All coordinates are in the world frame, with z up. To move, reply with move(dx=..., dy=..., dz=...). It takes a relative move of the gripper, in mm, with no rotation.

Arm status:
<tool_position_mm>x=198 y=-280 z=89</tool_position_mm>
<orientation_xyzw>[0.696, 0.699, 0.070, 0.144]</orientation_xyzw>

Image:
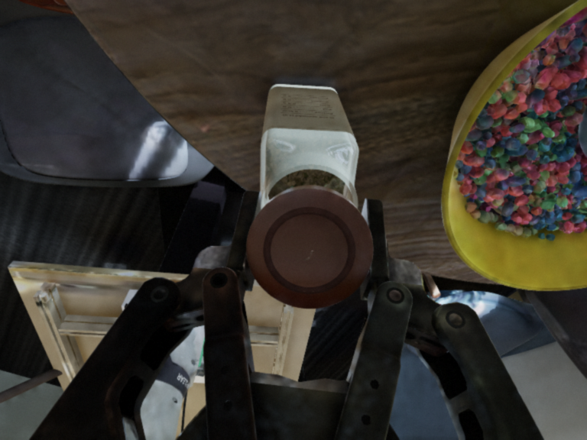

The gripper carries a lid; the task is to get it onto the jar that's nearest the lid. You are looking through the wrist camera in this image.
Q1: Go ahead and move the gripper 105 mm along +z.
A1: move(dx=0, dy=0, dz=105)
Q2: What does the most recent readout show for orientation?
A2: [0.696, 0.699, 0.070, 0.144]
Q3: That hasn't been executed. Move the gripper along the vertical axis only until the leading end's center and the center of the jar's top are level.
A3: move(dx=0, dy=0, dz=-11)
